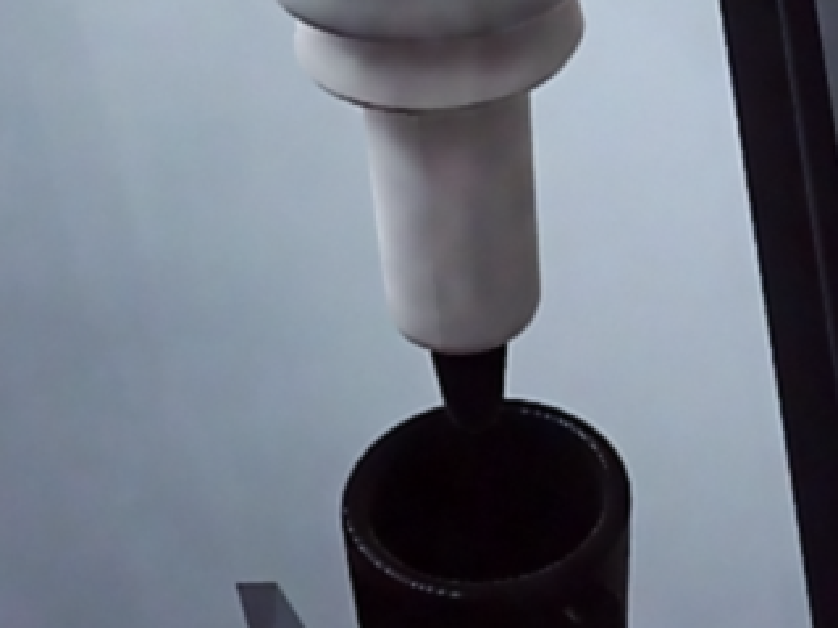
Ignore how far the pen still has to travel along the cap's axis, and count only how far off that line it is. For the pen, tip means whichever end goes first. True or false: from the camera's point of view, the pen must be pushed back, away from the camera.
False
